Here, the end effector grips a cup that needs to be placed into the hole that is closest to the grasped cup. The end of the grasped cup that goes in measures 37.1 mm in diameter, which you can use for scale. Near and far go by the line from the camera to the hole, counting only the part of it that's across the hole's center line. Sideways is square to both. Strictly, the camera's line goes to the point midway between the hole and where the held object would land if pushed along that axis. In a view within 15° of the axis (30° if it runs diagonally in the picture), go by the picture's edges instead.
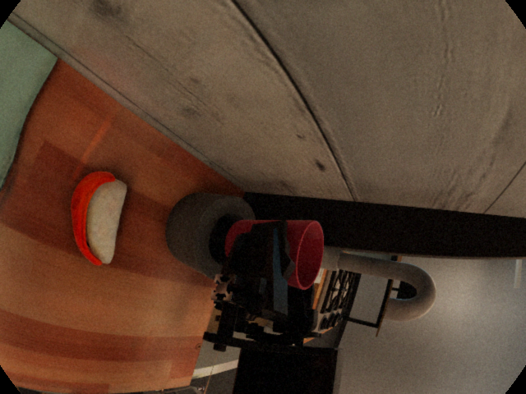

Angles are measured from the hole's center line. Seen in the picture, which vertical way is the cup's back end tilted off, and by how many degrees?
Up, 4°
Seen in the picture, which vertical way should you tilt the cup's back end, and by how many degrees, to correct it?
Down, 4°
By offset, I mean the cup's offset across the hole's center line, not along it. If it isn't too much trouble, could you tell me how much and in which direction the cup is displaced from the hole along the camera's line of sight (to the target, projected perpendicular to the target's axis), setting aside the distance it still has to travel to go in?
1.9 mm toward the camera
